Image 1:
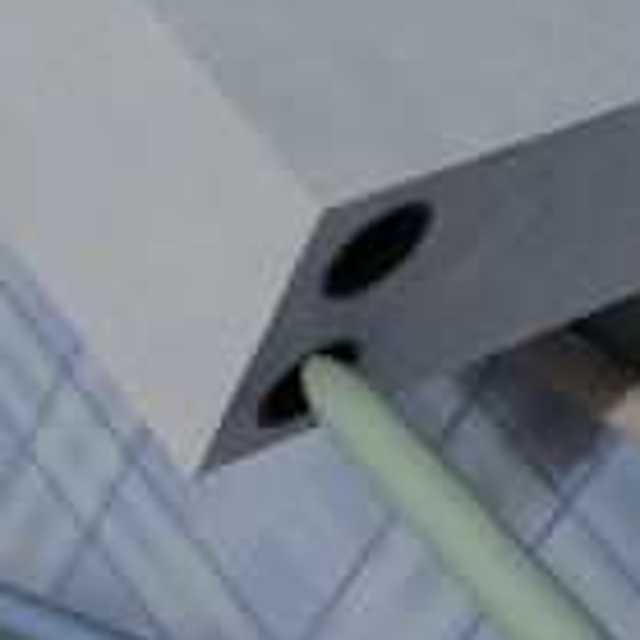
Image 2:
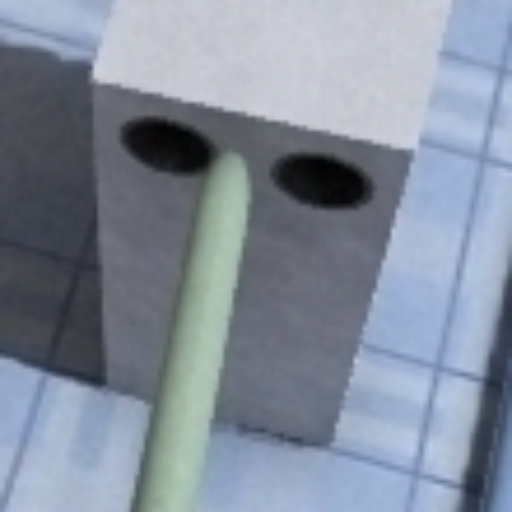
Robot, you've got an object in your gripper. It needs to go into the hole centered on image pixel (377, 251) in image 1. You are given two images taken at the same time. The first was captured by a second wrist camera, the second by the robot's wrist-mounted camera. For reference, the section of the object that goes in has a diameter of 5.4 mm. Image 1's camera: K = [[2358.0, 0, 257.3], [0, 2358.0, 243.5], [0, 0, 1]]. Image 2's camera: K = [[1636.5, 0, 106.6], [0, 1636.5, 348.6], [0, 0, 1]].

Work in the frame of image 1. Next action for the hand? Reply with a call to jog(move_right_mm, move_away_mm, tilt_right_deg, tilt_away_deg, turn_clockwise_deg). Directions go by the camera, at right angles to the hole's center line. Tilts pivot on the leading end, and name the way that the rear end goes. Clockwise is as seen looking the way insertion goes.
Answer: jog(9.0, -3.9, -3, 4, 0)
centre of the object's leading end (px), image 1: (307, 359)
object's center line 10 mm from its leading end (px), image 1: (391, 452)
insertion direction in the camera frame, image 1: [-0.58, -0.70, 0.42]
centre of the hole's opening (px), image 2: (322, 182)
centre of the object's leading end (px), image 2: (231, 152)
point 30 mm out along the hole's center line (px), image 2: (250, 459)
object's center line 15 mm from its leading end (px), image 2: (205, 289)
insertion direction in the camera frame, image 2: [0.27, -0.88, 0.40]
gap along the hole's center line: 1.5 mm
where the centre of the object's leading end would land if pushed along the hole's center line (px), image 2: (235, 139)
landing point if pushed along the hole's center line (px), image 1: (296, 345)
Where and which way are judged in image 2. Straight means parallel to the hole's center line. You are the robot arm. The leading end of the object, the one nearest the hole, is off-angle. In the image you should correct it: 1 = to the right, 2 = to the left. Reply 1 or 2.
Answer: 1
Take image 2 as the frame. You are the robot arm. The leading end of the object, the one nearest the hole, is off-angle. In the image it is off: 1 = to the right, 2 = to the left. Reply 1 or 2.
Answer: 2
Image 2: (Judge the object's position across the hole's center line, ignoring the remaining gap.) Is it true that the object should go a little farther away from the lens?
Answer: Yes
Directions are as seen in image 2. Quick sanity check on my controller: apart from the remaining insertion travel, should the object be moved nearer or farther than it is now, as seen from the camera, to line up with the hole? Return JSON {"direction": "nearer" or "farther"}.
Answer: {"direction": "farther"}
